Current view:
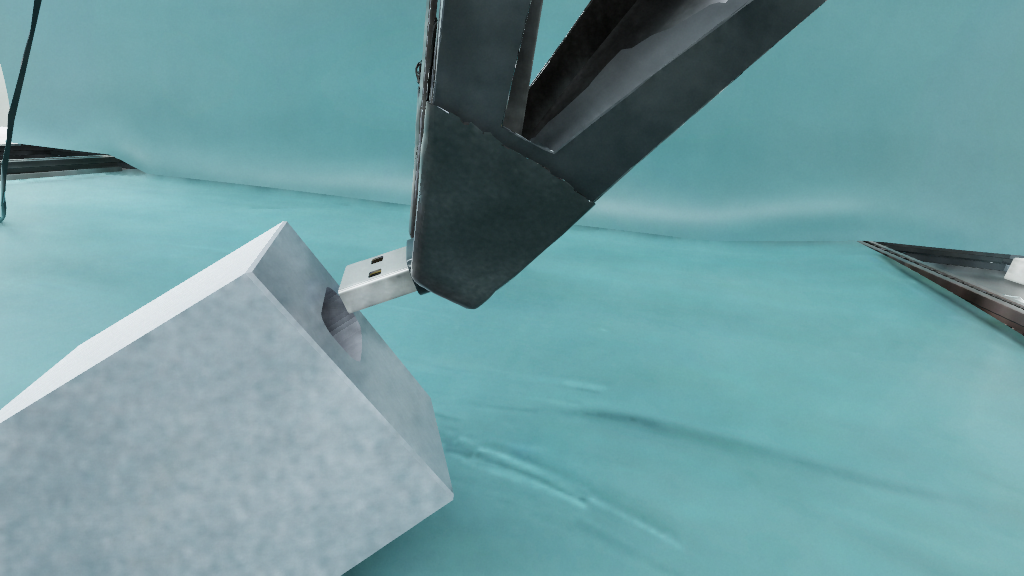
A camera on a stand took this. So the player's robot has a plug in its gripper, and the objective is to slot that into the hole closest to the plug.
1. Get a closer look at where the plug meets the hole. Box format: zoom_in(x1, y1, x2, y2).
zoom_in(280, 190, 490, 400)
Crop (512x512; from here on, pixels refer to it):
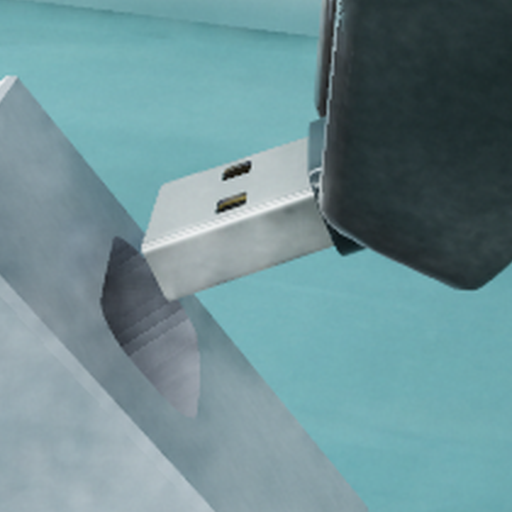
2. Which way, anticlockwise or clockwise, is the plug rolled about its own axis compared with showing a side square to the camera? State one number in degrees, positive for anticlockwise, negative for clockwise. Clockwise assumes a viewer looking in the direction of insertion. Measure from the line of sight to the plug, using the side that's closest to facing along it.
20.6
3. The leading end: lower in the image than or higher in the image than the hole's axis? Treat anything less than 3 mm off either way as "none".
Higher
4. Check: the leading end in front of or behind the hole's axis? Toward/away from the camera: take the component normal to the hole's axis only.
Behind
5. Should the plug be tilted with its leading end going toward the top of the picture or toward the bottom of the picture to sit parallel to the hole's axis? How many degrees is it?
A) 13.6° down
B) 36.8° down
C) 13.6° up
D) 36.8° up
A
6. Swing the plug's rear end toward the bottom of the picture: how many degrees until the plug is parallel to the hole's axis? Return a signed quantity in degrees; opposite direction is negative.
-13.6
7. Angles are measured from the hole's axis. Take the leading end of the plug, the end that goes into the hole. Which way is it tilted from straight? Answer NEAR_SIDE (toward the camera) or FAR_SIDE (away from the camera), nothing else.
FAR_SIDE
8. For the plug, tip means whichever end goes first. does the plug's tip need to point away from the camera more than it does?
no
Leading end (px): (165, 240)
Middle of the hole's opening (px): (154, 323)
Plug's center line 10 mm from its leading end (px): (299, 195)
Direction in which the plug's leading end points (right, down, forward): [-0.94, 0.32, -0.07]
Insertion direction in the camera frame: [-0.84, 0.54, -0.07]
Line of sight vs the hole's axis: 74.7°
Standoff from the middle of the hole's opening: 2.9 mm
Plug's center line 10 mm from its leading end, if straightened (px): (285, 165)
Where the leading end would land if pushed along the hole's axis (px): (131, 262)
